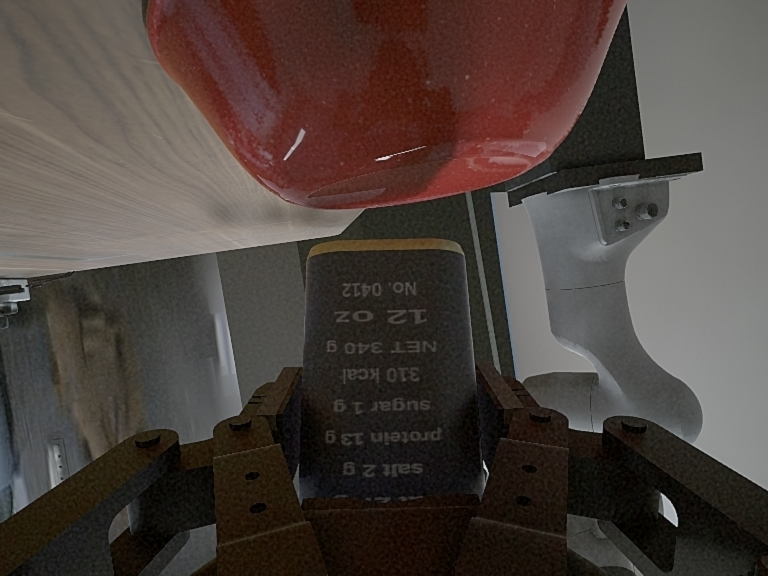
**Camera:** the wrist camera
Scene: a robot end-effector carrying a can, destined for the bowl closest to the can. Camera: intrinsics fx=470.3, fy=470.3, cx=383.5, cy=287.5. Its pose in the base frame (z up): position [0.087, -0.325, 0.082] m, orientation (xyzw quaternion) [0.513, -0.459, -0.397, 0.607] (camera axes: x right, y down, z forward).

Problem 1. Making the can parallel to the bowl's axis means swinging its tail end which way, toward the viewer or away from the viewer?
Away
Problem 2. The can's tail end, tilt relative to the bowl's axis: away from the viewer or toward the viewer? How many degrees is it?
Toward, 15°
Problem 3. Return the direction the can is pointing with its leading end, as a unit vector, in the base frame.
[-0.21, -0.18, -0.96]
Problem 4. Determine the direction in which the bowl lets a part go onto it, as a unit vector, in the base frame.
[0.00, 0.00, -1.00]
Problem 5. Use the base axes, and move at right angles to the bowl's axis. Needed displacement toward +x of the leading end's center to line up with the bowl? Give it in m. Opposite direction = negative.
0.003
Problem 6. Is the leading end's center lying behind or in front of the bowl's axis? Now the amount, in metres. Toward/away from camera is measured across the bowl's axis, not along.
Unclear from this view: probably between 0.006 m in front and 0.004 m behind. A closer look or another angle would help.
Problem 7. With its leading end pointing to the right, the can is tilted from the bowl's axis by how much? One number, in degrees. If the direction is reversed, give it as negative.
6
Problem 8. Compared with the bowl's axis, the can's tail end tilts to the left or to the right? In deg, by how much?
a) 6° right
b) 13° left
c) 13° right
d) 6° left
d
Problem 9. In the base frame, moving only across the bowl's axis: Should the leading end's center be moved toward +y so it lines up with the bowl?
No
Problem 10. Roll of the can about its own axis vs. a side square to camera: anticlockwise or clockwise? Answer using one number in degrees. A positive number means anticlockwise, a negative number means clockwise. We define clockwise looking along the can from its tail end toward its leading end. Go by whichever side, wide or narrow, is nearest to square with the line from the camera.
-1
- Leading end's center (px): [384, 275]
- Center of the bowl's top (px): [414, 187]
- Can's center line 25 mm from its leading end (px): [386, 342]
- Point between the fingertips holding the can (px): [388, 397]
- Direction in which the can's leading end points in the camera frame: [-0.02, -0.98, 0.20]
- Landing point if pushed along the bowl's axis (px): [372, 193]
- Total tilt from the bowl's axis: 16°
